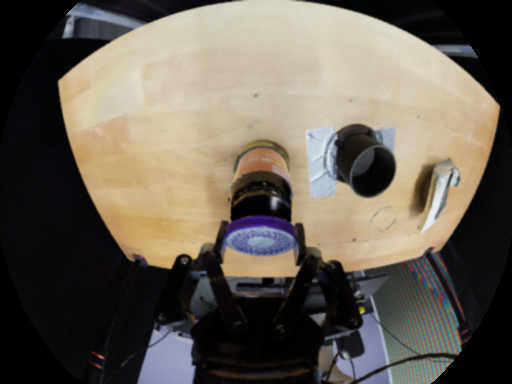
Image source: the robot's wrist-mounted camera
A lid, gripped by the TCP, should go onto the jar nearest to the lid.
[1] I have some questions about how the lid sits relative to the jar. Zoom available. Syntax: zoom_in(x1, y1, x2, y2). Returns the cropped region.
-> zoom_in(200, 140, 320, 260)
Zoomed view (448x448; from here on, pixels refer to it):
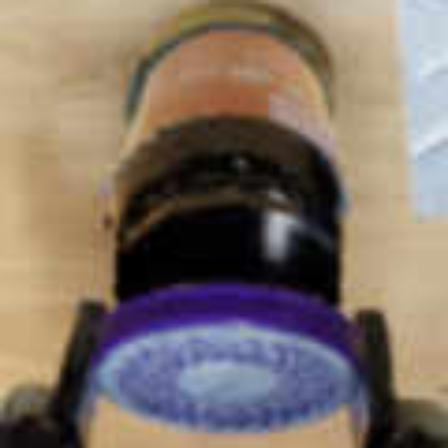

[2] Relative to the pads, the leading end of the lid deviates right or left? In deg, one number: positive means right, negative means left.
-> 0

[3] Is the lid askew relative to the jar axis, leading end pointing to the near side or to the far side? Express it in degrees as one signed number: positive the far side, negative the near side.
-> -16

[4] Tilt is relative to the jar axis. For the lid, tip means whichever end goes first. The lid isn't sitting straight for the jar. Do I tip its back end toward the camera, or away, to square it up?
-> Toward

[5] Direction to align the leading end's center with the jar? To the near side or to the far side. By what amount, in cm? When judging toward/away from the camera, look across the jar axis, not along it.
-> Near side, 0.47 cm

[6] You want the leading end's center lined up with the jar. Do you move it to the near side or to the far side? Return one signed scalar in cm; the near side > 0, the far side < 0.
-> 0.47

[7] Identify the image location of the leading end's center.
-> [228, 354]

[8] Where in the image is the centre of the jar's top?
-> [227, 297]

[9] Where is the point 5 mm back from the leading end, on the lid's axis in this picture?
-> [227, 372]

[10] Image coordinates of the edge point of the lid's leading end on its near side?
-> [230, 280]

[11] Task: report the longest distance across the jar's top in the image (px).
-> 229 px

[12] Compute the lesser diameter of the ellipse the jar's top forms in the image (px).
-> 171 px

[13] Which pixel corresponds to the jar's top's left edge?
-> [112, 293]

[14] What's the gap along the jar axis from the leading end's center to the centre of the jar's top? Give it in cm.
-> 1.56 cm

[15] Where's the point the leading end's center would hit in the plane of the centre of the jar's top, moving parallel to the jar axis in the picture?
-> [229, 311]

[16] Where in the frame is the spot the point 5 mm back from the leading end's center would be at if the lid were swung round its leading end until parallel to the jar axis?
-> [227, 369]

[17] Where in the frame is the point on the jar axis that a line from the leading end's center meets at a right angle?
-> [225, 341]
